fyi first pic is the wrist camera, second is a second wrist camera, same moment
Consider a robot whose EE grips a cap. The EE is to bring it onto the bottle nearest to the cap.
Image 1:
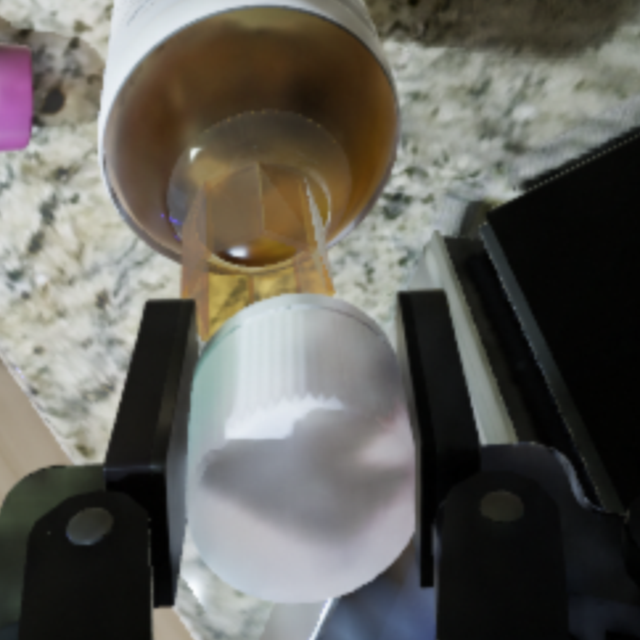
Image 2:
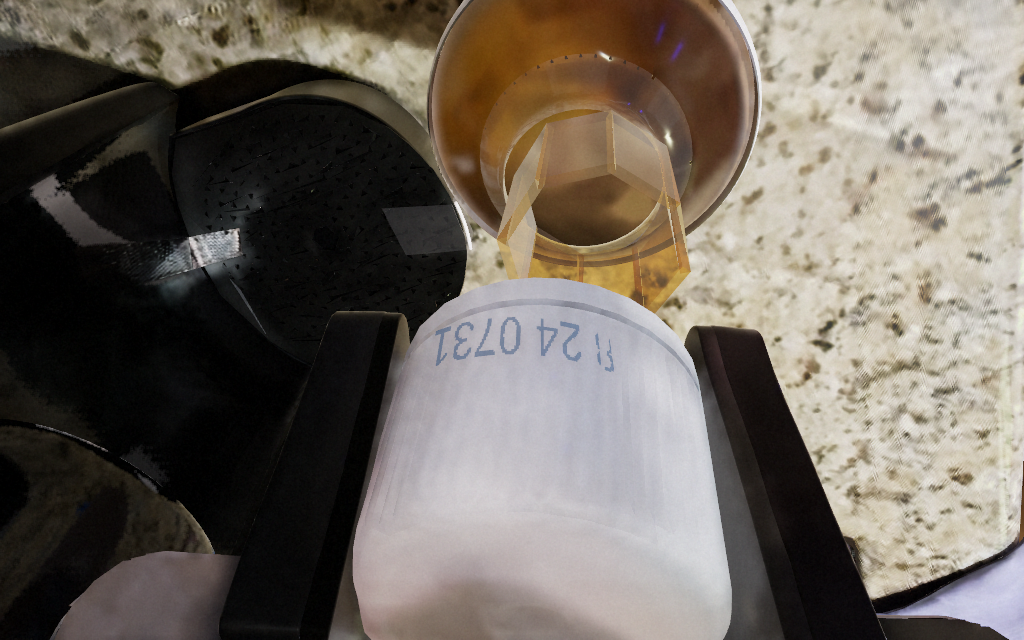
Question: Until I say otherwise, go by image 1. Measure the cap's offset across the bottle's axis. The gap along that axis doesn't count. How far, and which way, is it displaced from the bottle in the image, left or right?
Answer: 4 mm right
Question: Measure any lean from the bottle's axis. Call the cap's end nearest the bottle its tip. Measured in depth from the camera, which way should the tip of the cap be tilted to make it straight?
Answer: Toward the camera
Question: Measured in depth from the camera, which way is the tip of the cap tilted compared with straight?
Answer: Away from the camera
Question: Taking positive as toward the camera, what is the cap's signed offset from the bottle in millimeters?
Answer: +3 mm
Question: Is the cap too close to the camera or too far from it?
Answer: Too close
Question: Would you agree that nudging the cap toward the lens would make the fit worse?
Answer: Yes
